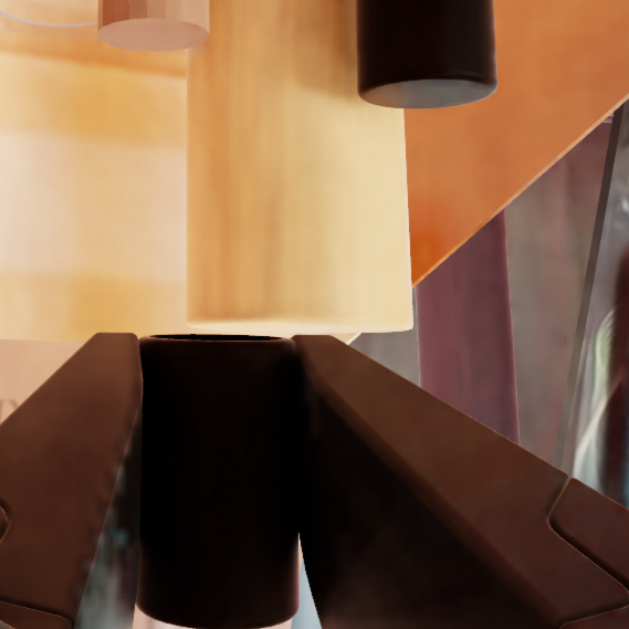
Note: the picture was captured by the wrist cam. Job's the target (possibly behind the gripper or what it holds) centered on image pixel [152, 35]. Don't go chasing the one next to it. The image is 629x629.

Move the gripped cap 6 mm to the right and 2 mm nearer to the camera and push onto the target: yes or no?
No. That move goes the wrong way. Swing the gripped cap's rear end 5° nearer to the camera, pivoting on its leading end. Move the gripped cap 6 mm to the left and 2 mm nearer to the camera. Then push it straight on.
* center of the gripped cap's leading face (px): (215, 337)
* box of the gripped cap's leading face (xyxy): [137, 333, 295, 341]
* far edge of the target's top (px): (154, 51)
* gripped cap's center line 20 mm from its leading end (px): (217, 563)
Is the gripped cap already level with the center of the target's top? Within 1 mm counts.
no
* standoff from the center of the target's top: 29 mm
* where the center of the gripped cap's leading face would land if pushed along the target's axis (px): (214, 40)
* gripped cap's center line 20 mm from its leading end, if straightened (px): (216, 567)
